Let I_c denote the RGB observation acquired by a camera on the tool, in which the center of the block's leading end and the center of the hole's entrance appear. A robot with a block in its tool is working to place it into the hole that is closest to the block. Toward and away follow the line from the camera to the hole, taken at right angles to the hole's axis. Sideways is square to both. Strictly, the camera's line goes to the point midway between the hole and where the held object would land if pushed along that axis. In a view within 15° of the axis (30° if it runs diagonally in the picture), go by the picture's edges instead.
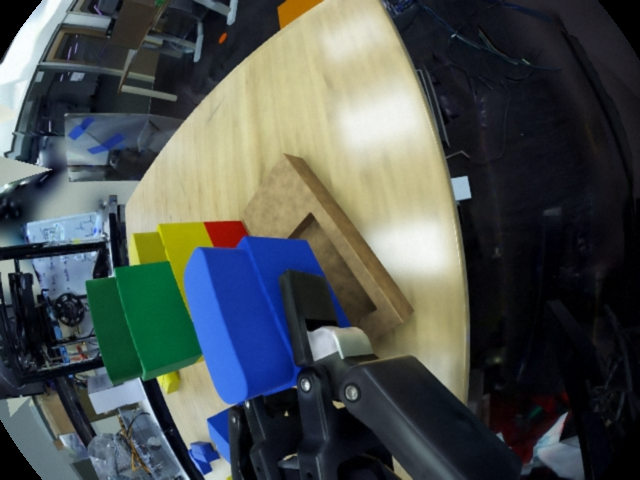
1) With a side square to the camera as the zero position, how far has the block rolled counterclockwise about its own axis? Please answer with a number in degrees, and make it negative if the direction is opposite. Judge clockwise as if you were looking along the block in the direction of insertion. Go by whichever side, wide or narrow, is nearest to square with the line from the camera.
18

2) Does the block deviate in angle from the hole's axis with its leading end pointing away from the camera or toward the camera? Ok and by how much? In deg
Toward, 1°
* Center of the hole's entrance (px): (323, 274)
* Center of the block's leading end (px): (313, 306)
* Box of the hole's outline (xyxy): [280, 211, 377, 335]
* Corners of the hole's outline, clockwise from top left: (310, 211), (377, 309), (335, 335), (280, 246)
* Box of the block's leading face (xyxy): [275, 239, 364, 371]
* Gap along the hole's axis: 15.5 mm
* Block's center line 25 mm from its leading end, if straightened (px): (278, 321)
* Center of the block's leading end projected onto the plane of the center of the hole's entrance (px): (330, 299)
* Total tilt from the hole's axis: 8°
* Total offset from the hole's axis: 14.4 mm
